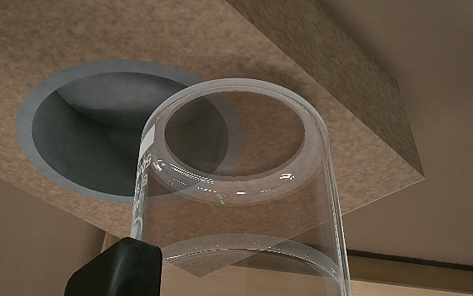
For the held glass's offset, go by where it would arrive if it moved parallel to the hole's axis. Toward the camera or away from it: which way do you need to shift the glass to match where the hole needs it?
Away

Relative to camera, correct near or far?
Far

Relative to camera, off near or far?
Near

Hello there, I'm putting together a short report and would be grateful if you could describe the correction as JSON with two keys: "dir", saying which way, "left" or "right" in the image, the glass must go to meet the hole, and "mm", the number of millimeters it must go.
{"dir": "left", "mm": 24.5}

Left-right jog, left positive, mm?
24.5 mm

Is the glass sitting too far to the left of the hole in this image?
No

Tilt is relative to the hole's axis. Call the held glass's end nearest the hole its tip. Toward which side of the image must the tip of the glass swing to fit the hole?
Left

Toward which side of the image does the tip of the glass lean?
Right

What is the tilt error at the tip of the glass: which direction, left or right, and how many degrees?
Right, 2°
